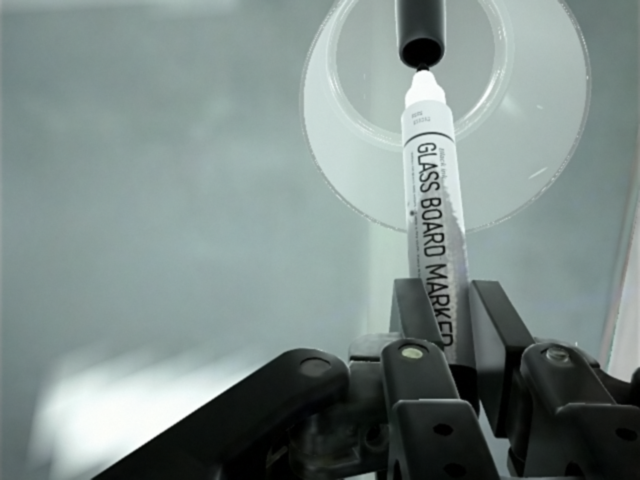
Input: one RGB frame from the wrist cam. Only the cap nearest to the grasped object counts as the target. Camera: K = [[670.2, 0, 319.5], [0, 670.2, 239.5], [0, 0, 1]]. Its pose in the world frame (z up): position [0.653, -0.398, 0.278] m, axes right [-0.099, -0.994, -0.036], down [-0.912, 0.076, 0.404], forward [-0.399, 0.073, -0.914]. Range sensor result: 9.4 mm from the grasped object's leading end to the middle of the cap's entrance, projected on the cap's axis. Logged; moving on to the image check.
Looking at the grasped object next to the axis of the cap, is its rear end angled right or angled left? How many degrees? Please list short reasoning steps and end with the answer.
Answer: Leading end at (422, 63)
50 mm back along its center line: (431, 183)
If it were straight, that would be at (426, 188)
The difference has a component of 5.2 px right
At about 3.47 px/mm, that's 5.2 / 3.47 = 1.5 mm
Its rear end leans asin(1.5 / 50) = 2° that way, so its leading end points left
=> Right, 2°
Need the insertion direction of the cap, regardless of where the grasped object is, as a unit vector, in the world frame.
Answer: [0.58, -0.08, -0.81]
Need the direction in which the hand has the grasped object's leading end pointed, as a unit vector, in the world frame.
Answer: [0.54, -0.05, -0.84]
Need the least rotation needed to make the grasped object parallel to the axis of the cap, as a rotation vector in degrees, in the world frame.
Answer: [-1, -3, -1]
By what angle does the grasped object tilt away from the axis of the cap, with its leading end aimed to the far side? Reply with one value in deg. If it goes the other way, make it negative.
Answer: 2
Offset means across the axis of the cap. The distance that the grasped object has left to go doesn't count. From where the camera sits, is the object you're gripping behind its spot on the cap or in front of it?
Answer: In front
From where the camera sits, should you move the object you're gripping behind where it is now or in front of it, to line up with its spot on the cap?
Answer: Behind
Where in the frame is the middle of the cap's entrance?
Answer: (421, 52)
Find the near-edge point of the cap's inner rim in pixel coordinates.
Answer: (421, 38)
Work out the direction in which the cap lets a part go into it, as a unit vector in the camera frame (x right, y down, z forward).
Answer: [0.05, -0.86, 0.51]
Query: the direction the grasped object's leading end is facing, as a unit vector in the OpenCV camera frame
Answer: [0.03, -0.84, 0.55]
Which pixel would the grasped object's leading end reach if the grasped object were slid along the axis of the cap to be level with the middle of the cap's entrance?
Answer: (421, 43)
